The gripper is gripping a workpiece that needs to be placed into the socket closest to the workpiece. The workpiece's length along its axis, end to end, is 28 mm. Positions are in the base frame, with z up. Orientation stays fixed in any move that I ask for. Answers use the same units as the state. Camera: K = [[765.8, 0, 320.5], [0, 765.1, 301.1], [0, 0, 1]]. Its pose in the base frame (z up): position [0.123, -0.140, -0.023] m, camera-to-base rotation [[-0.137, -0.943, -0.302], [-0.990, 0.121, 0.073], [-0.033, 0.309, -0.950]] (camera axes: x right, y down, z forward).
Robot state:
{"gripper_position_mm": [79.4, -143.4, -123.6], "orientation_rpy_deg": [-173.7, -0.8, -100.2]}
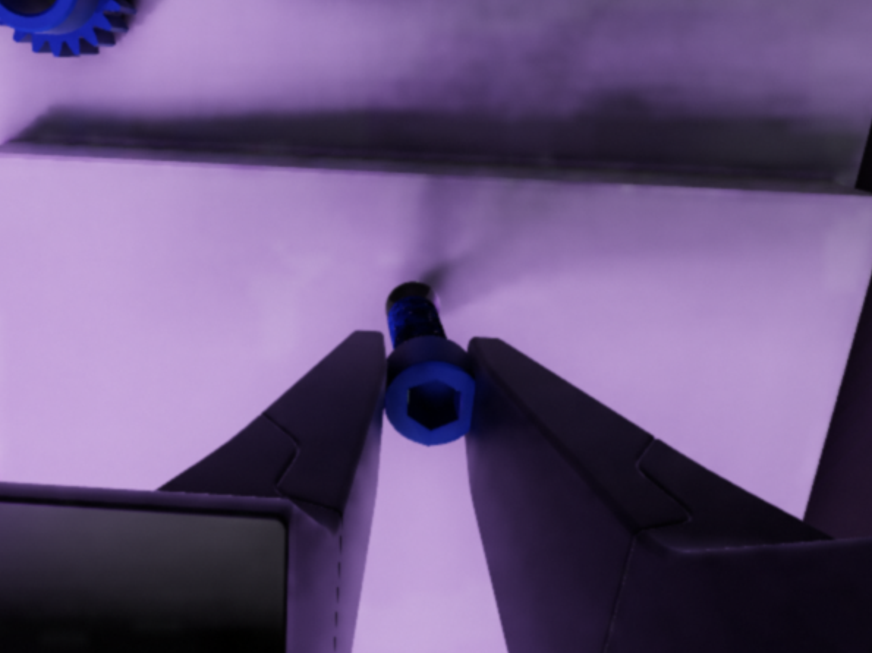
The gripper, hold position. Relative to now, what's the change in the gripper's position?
[0.0, 0.0, 0.0]
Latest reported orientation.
[-173.7, -0.8, -100.2]
